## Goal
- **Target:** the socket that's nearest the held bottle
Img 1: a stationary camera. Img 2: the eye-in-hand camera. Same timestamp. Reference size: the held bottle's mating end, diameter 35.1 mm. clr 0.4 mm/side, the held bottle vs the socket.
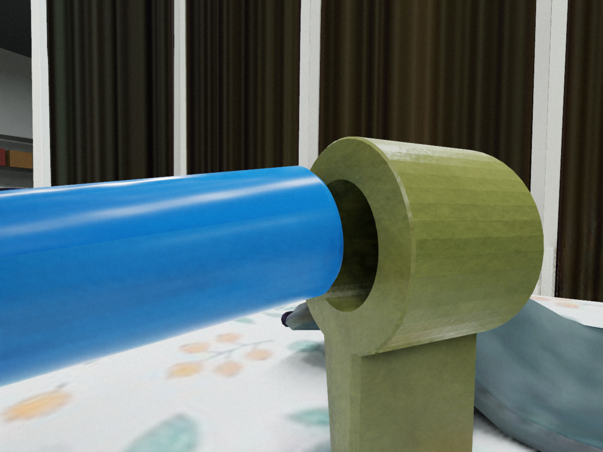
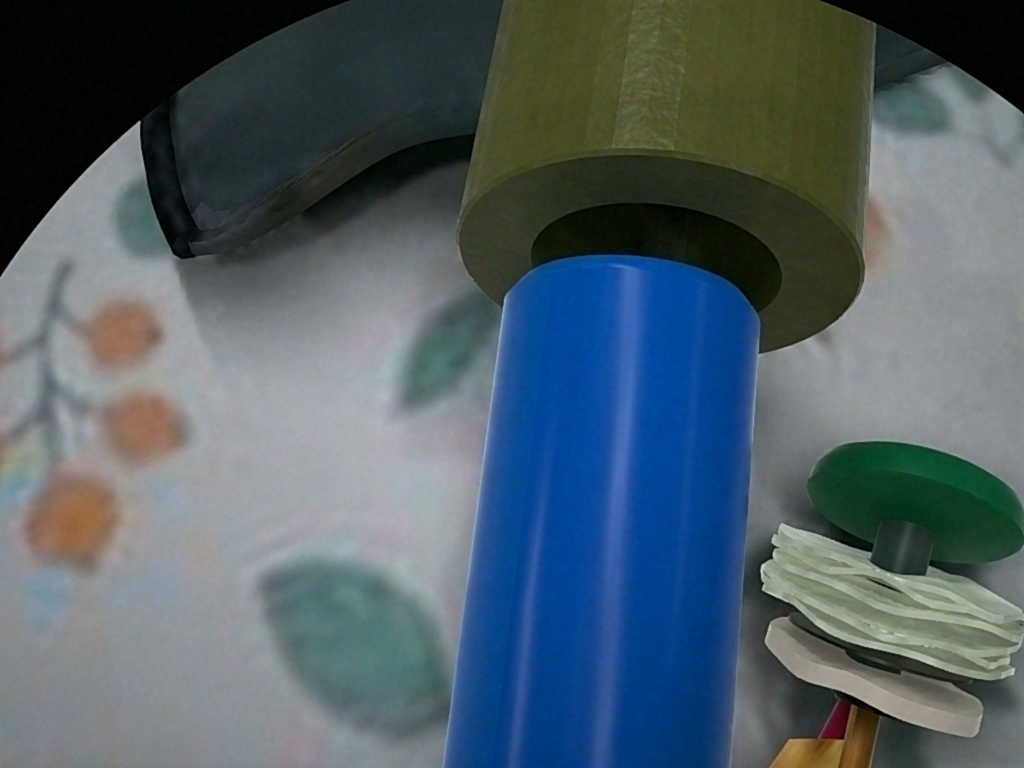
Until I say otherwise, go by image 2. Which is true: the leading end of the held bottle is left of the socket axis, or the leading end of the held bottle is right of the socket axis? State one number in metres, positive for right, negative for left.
-0.0026
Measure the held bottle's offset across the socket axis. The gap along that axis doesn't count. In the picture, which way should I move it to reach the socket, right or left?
right
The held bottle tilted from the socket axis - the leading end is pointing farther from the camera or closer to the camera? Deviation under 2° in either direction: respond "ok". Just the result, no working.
closer
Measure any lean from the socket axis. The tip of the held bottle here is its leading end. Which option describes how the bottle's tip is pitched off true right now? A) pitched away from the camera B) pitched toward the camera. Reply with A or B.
B
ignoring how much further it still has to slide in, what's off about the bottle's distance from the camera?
it's too close
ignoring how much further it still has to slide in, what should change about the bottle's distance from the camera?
make it farther
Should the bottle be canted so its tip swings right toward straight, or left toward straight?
Right
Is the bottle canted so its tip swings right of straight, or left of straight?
Left
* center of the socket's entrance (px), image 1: [337, 244]
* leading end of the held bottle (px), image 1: [311, 229]
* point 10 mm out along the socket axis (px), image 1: [304, 246]
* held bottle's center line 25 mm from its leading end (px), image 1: [220, 246]
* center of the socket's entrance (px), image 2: [654, 272]
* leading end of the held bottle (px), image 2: [632, 298]
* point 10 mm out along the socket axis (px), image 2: [646, 334]
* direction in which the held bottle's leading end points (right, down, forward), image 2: [0.12, -0.96, 0.27]
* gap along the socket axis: 0.0068 m
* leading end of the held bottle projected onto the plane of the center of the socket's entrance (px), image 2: [638, 255]
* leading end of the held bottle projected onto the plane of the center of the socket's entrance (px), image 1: [333, 229]
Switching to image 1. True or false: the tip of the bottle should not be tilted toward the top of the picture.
True
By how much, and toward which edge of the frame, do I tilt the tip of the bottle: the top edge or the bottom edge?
8° toward the bottom edge
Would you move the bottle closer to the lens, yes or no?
Yes
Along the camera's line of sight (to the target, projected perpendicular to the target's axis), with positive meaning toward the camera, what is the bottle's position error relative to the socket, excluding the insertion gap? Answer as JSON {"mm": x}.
{"mm": -2.3}
